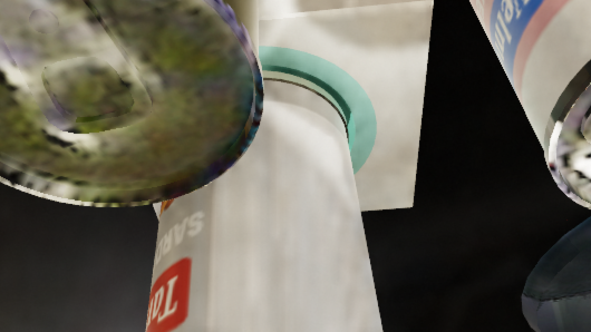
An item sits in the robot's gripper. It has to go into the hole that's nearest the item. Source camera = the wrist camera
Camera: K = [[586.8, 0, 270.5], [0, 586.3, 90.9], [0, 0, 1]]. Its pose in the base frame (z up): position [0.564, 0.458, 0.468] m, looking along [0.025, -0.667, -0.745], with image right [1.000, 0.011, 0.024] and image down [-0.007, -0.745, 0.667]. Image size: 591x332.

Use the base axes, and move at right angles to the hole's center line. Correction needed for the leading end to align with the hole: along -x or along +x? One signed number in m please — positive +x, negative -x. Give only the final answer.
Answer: 0.0006
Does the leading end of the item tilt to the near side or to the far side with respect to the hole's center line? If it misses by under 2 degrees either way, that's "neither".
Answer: neither
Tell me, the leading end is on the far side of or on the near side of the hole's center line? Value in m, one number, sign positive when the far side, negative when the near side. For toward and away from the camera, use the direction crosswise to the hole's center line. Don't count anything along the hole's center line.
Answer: -0.0055
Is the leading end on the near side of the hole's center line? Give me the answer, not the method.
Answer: Yes
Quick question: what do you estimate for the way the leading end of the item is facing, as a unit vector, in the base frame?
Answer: [-0.01, 0.00, -1.00]
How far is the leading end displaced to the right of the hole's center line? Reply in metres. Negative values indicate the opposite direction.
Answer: -0.0005
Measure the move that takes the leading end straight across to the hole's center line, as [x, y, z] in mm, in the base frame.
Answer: [0.6, -5.5, 0.0]
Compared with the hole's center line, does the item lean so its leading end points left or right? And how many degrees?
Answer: 1 degree left
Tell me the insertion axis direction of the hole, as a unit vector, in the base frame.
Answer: [0.00, 0.00, -1.00]
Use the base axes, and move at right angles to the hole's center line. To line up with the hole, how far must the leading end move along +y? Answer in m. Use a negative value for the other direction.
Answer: -0.0055
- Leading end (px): [258, 139]
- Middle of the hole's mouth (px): [259, 138]
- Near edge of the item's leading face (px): [257, 70]
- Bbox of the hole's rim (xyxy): [163, 65, 355, 197]
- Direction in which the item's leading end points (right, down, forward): [-0.04, -0.67, 0.74]
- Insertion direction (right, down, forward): [-0.02, -0.67, 0.74]
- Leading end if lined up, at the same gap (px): [260, 151]
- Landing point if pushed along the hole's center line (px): [258, 126]
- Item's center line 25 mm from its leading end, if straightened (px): [258, 207]
